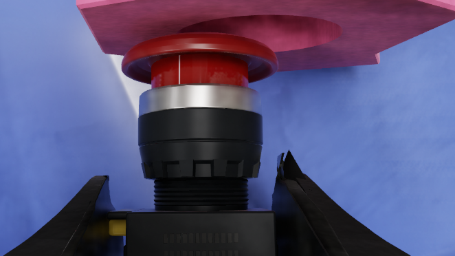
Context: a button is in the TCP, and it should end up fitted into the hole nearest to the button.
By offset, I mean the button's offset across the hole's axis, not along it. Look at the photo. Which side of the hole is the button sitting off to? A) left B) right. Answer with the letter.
A
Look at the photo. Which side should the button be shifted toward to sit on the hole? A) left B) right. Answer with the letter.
B
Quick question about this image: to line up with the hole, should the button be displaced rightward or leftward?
It should be displaced rightward.
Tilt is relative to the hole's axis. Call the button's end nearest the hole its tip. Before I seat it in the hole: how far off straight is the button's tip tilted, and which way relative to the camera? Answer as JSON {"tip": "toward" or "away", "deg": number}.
{"tip": "away", "deg": 5}
